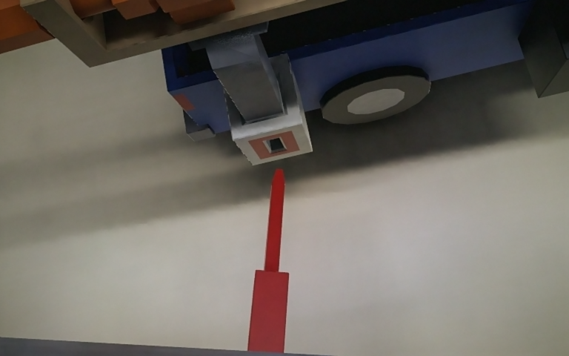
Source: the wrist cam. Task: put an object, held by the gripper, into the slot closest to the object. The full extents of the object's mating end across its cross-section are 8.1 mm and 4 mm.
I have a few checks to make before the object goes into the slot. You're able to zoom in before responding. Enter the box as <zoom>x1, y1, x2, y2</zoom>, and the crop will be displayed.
<zoom>180, 60, 370, 250</zoom>
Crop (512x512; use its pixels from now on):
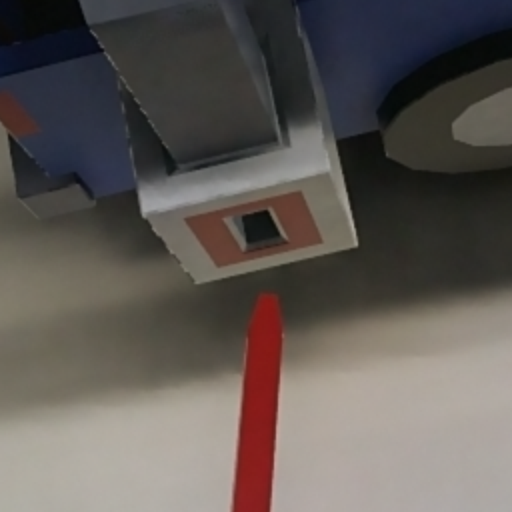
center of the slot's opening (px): (256, 230)
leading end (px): (266, 305)
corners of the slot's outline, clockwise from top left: (226, 218), (268, 209), (284, 241), (245, 249)
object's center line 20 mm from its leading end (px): (253, 462)
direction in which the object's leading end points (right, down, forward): [0.07, -0.88, 0.48]
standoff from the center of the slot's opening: 11 mm
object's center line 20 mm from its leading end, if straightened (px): (299, 471)
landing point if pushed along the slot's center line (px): (250, 221)

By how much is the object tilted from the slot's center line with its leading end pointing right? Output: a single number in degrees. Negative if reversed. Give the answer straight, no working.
14

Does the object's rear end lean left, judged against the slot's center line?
yes

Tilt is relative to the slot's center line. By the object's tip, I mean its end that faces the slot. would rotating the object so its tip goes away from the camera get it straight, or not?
no

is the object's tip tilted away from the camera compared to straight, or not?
yes

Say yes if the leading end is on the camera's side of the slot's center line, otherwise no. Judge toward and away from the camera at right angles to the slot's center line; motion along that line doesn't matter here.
yes

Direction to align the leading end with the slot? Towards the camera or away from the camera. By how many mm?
away, 4 mm

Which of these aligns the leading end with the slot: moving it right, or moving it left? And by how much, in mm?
right, 1 mm

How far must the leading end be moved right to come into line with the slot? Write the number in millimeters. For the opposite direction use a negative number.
1

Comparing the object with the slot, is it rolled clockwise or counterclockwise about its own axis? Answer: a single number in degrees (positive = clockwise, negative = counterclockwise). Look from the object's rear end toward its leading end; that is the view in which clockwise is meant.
14

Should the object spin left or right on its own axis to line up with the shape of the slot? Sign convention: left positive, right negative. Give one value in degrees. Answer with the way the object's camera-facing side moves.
14
